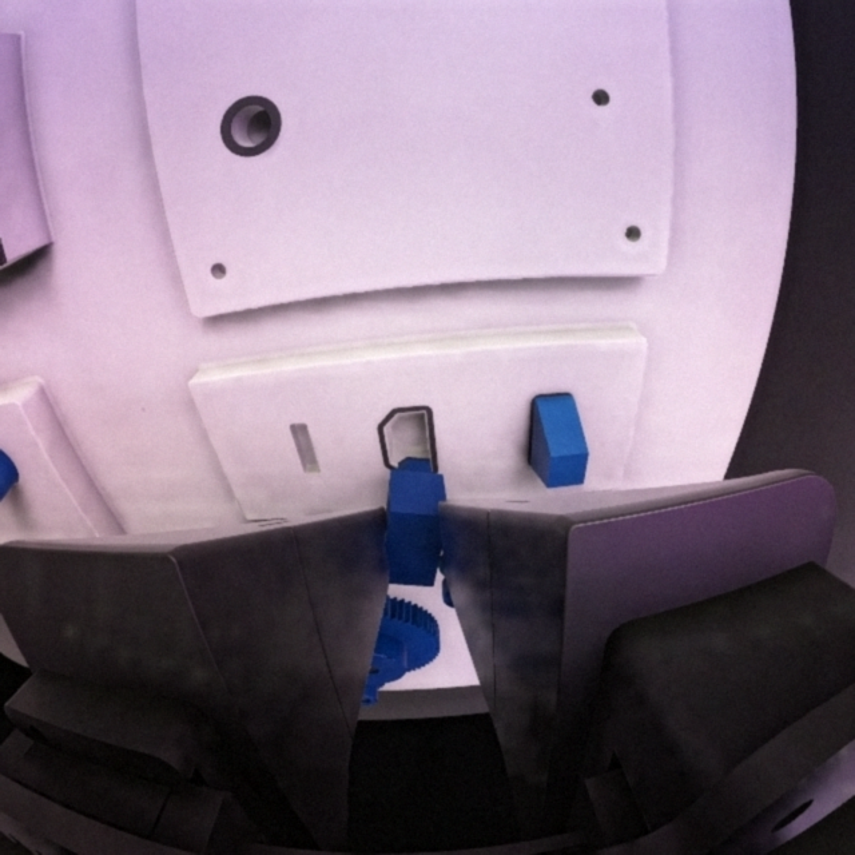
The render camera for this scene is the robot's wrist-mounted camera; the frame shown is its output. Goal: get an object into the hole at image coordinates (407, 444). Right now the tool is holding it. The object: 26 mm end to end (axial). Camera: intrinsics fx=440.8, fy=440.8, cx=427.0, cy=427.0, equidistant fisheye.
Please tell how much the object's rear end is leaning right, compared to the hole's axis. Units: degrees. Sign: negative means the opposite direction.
1

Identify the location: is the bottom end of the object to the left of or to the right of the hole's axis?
right

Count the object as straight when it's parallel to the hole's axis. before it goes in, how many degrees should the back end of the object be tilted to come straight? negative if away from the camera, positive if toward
-8°

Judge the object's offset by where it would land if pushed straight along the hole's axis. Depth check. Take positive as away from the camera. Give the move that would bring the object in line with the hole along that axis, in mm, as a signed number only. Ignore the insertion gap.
-10

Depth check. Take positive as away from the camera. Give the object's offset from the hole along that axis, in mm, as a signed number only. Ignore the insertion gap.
+10
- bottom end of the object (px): [410, 484]
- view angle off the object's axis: 34°
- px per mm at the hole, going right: 3.9
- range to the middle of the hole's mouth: 11.3 cm
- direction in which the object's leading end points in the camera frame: [-0.05, -0.45, 0.89]

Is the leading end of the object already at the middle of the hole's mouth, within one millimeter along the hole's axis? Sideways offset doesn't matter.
no
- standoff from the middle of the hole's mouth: 4 mm
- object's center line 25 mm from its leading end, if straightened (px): [410, 559]
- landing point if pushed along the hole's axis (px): [410, 473]
